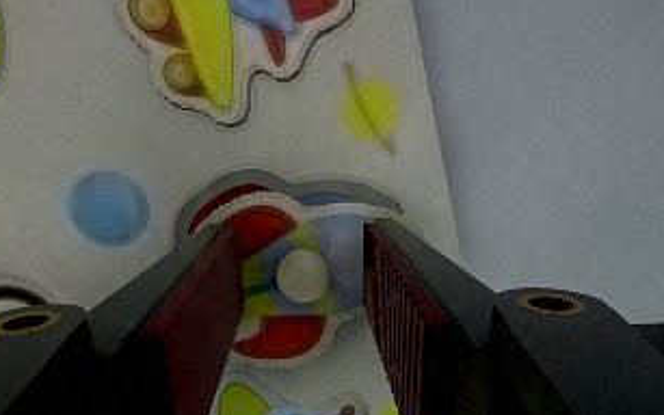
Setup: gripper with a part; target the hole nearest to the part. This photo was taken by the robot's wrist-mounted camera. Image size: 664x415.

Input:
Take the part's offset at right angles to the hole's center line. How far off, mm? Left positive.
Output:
-2.9 mm

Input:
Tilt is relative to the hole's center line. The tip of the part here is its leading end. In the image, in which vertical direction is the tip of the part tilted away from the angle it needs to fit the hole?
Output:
Down

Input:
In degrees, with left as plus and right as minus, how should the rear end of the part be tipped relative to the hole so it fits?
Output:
-9.2°

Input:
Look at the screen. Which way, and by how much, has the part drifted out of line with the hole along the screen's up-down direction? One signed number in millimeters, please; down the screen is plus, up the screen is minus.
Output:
+5.2 mm
